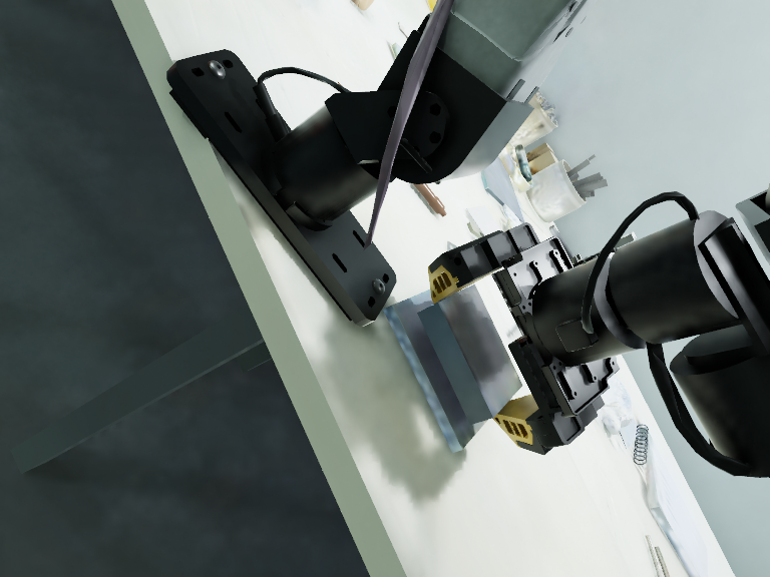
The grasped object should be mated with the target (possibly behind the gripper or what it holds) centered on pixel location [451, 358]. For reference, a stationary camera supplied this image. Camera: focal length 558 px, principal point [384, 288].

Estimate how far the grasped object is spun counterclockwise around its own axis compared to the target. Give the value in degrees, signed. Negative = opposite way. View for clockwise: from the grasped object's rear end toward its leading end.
0
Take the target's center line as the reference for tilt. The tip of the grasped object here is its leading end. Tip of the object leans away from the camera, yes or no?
Yes
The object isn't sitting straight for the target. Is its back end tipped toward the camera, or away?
Toward
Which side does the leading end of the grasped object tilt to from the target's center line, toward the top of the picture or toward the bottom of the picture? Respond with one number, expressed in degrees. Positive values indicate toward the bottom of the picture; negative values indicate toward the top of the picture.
-1
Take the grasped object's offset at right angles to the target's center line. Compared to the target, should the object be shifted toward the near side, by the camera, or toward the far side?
Toward the far side, 9.2 mm.
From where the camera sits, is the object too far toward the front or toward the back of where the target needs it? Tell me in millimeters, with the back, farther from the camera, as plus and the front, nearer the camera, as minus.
-9.2 mm
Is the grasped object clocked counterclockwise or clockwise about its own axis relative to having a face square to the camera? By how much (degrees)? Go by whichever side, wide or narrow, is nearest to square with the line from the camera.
counterclockwise, 6 deg
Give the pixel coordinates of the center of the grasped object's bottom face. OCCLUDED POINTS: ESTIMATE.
[462, 354]
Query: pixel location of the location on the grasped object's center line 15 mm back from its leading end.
[478, 347]
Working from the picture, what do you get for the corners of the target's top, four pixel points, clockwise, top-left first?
[391, 303], [442, 283], [502, 404], [462, 450]
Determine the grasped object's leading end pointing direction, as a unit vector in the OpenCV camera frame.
[-0.74, 0.39, 0.55]
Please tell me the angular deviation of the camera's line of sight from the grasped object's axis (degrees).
61 deg
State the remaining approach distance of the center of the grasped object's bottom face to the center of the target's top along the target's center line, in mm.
14.6 mm
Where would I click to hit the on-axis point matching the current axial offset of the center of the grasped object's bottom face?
[466, 351]
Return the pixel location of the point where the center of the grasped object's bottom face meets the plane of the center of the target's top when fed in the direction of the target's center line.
[447, 360]
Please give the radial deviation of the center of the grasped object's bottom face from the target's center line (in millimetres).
9.2 mm
